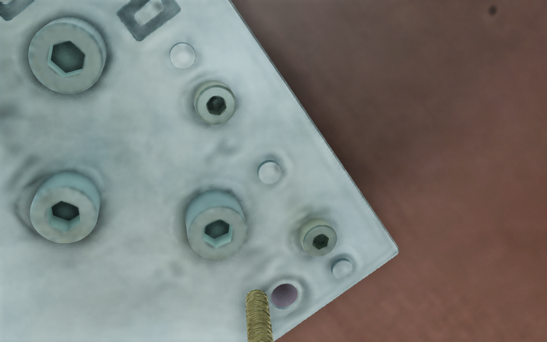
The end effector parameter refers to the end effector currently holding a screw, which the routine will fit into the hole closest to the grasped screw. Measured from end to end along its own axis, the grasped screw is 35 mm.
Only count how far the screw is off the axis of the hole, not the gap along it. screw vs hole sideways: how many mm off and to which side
6.1 mm, left
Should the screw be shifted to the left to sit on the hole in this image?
No
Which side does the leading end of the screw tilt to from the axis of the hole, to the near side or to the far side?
Far side
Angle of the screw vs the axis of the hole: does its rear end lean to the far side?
No
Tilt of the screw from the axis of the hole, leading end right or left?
Right
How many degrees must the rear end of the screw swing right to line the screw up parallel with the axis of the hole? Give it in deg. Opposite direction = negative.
+5.6
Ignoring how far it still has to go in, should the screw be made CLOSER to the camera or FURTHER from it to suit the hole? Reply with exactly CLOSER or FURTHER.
FURTHER
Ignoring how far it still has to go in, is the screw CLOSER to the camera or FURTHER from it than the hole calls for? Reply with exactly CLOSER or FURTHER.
CLOSER
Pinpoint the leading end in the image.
(256, 296)
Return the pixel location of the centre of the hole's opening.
(284, 296)
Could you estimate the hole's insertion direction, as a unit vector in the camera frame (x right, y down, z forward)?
[-0.21, -0.36, 0.91]
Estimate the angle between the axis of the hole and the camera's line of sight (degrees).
36.1
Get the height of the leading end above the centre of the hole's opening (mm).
9.2
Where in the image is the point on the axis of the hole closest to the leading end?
(293, 319)
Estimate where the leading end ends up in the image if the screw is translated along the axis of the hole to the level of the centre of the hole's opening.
(249, 274)
